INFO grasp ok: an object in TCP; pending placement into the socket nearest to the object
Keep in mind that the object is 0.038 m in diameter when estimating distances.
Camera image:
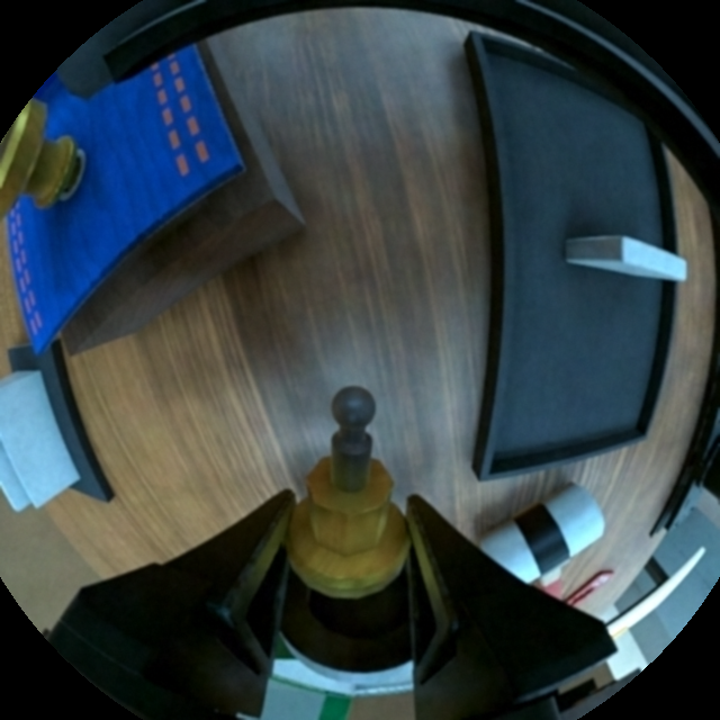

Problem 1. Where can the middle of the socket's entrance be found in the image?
[361, 591]

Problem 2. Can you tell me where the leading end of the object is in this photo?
[347, 545]

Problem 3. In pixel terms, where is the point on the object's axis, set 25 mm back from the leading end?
[349, 501]

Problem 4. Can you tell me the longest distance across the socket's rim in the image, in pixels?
109

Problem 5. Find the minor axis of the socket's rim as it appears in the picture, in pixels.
86

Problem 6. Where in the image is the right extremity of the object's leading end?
[406, 547]

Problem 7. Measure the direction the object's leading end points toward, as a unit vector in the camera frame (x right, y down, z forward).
[-0.05, 0.90, 0.42]

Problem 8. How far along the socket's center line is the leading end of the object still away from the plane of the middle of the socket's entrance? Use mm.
26.8 mm

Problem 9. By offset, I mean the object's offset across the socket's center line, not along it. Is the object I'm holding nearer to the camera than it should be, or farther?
It's farther than it should be.

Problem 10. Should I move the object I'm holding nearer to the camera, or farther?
I should move it nearer.

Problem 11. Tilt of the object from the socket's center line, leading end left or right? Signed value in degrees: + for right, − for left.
-0.9

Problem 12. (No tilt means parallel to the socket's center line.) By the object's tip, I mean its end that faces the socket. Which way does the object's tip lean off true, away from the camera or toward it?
Away

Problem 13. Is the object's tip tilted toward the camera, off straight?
No.

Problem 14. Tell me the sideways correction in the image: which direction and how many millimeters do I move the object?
Right, 5.9 mm

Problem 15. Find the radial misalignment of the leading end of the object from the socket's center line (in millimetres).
7.0
